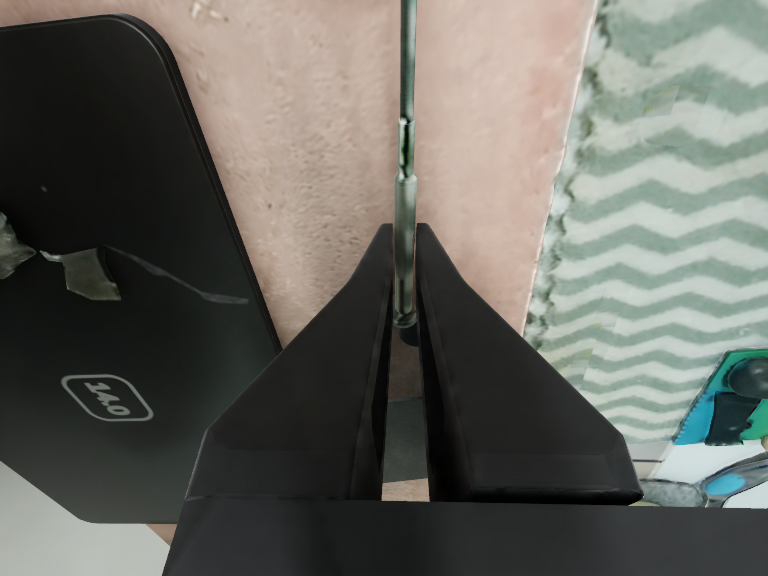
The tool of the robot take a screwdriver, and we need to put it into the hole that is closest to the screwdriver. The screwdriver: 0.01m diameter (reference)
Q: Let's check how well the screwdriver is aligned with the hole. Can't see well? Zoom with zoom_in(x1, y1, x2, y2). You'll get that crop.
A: zoom_in(330, 220, 510, 400)
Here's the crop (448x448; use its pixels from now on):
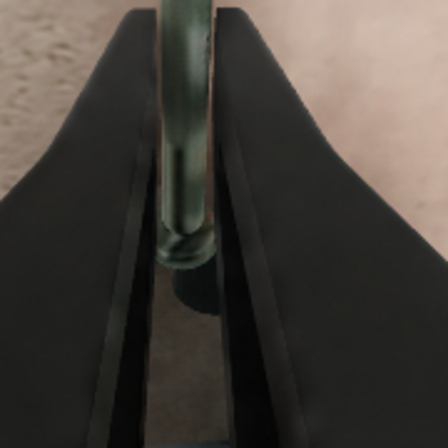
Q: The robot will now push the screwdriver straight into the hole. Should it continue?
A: Not yet. Swing the screwdriver's rear end 12° away from the viewer, pivoting on its leading end. Move the screwdriver 5.2 mm to the right and 2.4 mm away from the viewer. Then guide it straight in.
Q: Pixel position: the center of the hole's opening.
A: (214, 283)
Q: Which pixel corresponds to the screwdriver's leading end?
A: (182, 243)
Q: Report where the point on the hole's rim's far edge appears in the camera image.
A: (216, 254)
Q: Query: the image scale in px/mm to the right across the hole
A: 6.6
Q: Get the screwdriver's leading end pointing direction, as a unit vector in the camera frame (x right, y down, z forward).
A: [0.03, 0.64, 0.77]
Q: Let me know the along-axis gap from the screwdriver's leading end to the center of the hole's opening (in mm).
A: 9.9
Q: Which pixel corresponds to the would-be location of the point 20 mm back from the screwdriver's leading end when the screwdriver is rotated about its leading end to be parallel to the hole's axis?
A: (190, 131)
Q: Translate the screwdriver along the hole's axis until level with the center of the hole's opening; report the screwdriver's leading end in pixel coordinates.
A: (178, 291)
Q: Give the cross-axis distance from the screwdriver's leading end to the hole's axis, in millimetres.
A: 5.7
